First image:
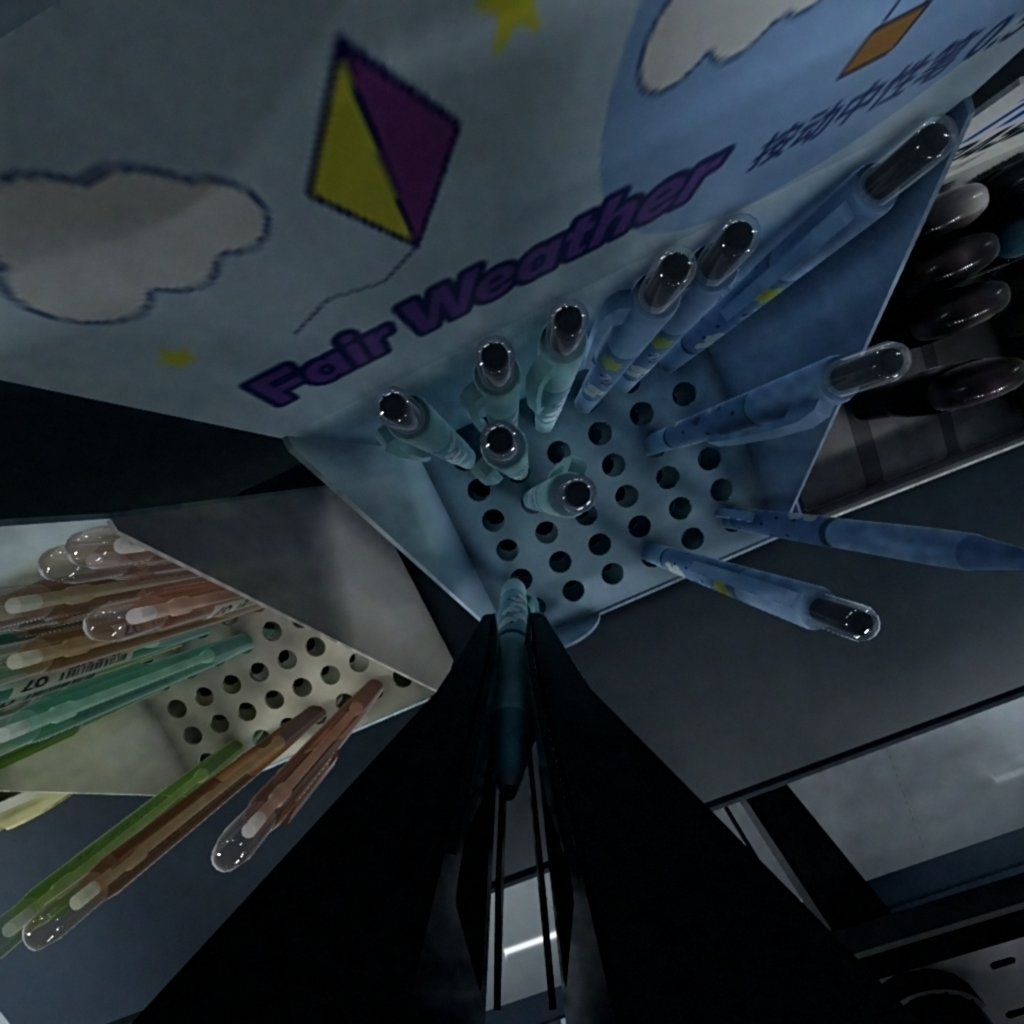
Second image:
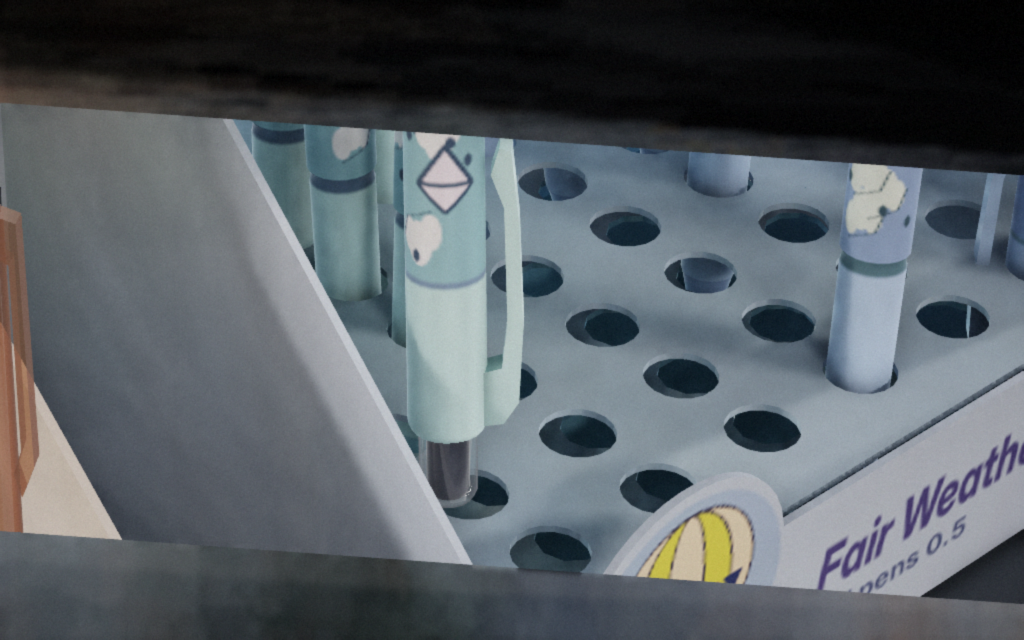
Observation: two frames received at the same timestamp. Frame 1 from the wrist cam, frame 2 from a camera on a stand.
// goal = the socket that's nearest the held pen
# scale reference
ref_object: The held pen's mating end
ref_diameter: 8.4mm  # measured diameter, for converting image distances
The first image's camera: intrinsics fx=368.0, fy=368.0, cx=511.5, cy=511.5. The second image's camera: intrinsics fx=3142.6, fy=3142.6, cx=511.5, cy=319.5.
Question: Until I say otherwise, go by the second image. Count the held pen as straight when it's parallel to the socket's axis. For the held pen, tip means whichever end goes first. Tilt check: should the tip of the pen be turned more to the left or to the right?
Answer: left
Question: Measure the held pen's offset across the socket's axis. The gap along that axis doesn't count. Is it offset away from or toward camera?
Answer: Toward
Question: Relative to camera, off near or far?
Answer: Near
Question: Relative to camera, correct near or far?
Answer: Far
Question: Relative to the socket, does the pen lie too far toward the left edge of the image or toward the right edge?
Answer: It lies too far toward the left edge.
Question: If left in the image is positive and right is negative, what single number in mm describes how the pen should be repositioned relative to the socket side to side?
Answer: -2.9 mm
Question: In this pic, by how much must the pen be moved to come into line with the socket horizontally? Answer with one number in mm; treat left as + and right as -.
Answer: -2.9 mm
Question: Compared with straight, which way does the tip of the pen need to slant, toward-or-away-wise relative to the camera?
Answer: Away from the camera
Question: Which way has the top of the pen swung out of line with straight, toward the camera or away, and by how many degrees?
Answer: Away from the camera, 8°
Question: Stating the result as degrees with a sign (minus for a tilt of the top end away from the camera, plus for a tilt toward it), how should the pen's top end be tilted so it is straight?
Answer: +8°
